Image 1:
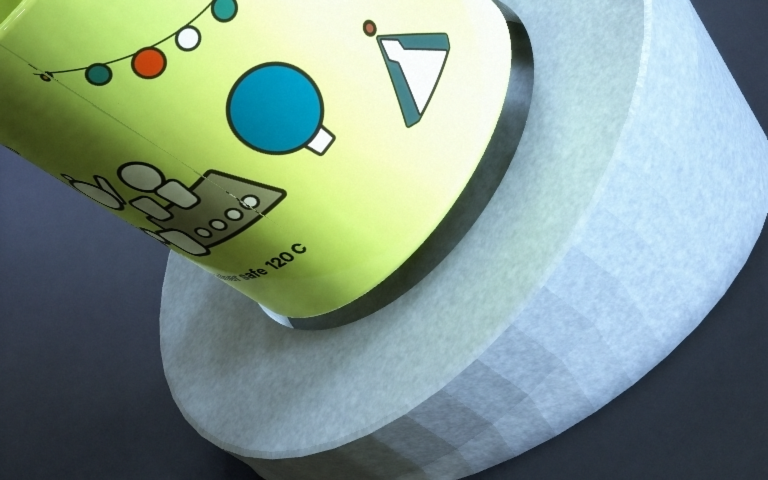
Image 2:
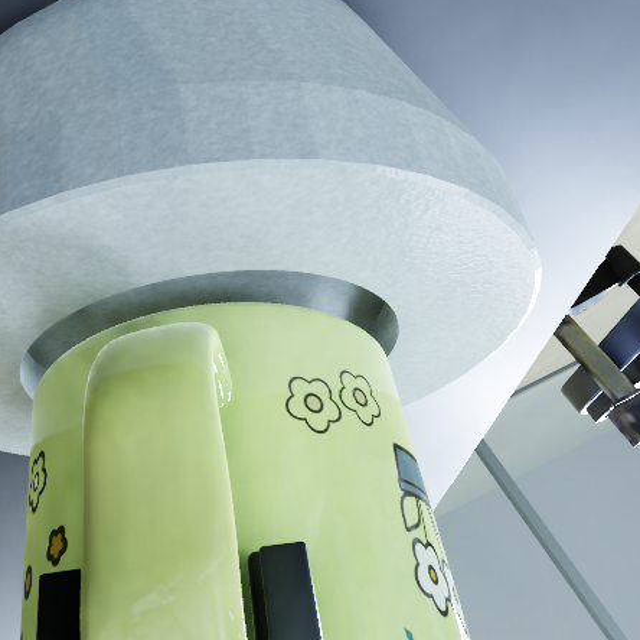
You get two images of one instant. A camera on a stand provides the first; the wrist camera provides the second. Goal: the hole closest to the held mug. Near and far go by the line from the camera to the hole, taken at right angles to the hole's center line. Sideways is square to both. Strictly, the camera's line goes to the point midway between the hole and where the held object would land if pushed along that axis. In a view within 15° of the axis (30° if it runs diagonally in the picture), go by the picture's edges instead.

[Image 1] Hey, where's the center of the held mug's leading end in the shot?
(378, 154)
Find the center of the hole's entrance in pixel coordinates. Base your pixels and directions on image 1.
(382, 157)
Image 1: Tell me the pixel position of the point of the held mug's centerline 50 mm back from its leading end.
(203, 30)
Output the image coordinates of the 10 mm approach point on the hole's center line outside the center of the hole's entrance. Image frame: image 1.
(352, 134)
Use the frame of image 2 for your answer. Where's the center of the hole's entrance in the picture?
(212, 368)
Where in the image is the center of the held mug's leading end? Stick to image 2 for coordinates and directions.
(212, 397)
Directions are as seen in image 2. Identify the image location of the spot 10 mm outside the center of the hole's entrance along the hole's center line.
(217, 408)
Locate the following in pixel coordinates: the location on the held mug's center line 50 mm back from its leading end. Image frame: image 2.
(238, 624)
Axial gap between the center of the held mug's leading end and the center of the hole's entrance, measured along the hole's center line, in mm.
4.9 mm
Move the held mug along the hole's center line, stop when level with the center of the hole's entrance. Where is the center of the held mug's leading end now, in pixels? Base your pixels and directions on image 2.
(210, 378)
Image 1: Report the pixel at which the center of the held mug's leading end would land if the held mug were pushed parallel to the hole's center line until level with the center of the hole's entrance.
(394, 166)
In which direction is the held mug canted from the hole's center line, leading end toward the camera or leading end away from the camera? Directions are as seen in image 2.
Away
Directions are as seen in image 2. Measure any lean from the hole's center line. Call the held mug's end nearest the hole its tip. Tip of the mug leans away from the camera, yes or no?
Yes
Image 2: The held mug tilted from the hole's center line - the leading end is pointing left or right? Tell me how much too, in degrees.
Right, 0.9°
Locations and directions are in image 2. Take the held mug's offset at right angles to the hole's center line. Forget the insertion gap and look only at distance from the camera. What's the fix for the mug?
Move it toward the camera.
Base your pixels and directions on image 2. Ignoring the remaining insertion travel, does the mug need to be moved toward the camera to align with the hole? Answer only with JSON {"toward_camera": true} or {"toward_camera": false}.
{"toward_camera": true}
